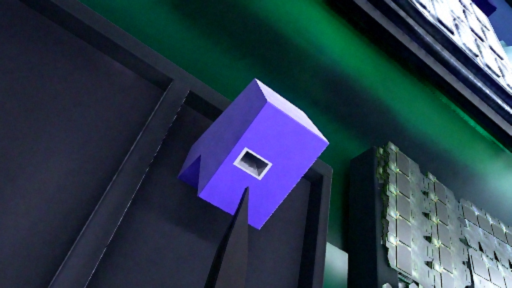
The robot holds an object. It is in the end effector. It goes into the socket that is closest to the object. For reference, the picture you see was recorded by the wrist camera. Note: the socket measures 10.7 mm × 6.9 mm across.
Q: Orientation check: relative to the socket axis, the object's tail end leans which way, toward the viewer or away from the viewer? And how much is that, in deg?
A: 1 degree away
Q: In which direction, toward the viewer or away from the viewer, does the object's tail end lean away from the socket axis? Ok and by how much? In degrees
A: 1 degree away
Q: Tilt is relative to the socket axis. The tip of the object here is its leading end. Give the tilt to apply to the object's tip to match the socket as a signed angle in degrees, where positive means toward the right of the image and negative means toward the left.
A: -13°
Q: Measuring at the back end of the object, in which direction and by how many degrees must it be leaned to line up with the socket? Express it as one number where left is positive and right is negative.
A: -13°
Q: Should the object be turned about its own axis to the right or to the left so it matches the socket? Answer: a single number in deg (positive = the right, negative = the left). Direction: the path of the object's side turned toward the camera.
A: -13
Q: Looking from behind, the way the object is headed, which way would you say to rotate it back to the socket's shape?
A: Counterclockwise.
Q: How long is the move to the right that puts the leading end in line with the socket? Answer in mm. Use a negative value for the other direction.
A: +4.0
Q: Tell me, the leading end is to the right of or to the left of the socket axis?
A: left
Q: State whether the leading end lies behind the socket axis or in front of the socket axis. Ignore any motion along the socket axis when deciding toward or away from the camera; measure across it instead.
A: behind
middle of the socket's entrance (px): (252, 164)
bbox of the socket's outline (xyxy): [236, 150, 268, 177]
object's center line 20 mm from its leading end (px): (238, 222)
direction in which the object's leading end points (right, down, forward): [0.10, -0.42, 0.90]
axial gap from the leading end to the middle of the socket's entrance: 14.9 mm
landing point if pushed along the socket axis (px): (243, 169)
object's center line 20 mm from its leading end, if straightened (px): (252, 219)
